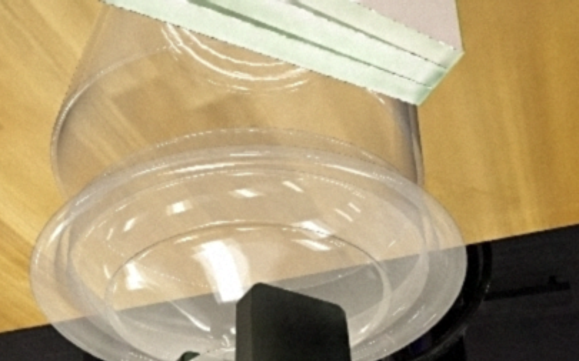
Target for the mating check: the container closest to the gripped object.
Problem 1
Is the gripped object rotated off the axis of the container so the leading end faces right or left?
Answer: Left
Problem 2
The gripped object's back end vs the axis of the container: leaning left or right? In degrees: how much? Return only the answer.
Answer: Right, 7 deg
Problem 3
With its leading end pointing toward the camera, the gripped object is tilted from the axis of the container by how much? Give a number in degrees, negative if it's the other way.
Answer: -1
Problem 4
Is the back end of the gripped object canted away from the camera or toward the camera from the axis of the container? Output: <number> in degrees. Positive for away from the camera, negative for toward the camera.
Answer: -1
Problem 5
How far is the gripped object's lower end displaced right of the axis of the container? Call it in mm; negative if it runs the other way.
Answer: +4.7
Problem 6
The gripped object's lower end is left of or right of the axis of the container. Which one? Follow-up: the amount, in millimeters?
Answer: Right, 4.7 mm
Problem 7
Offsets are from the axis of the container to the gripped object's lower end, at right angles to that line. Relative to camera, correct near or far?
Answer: Near
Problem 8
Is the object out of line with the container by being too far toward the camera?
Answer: No
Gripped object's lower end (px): (245,259)
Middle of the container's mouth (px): (233,197)
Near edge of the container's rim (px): (247,47)
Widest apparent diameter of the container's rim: 364 px
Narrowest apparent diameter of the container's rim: 241 px
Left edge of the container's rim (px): (57,177)
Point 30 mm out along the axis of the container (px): (219,302)
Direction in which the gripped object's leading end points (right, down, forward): [-0.01, -0.84, 0.54]
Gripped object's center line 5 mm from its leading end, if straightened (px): (243,278)
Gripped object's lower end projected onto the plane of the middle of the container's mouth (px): (251,203)
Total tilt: 7 deg
